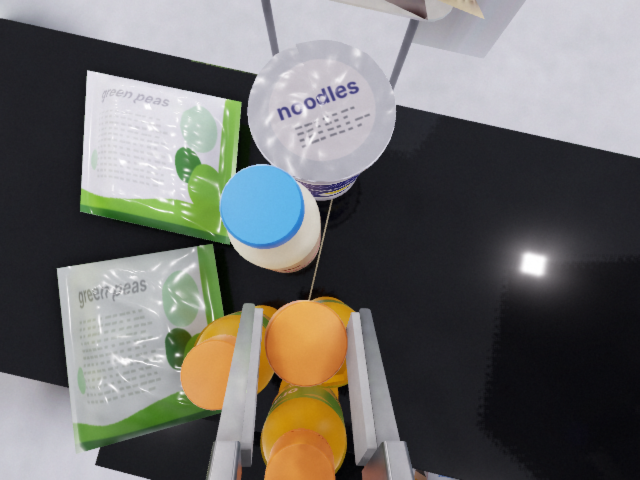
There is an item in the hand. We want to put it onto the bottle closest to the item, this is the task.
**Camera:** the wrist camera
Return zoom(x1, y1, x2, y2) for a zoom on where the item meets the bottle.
zoom(210, 250, 390, 430)
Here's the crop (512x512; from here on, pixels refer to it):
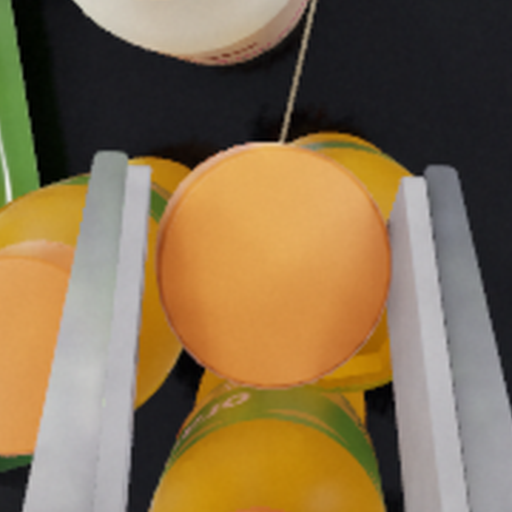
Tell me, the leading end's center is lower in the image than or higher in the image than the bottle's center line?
Higher
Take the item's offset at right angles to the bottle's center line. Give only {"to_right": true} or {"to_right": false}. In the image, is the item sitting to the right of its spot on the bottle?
{"to_right": false}
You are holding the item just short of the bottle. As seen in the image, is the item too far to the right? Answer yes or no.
No
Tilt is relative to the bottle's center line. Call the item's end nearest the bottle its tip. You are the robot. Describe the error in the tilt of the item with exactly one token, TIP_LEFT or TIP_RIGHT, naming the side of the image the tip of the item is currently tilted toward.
TIP_LEFT
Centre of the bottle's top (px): (343, 306)
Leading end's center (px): (264, 252)
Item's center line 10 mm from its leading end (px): (271, 259)
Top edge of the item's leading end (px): (264, 142)
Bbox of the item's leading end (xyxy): [155, 142, 370, 364]
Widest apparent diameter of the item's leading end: 224 px
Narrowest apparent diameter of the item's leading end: 214 px
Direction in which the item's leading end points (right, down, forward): [-0.14, 0.15, 0.98]
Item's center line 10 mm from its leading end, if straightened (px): (260, 262)
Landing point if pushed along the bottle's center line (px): (269, 235)
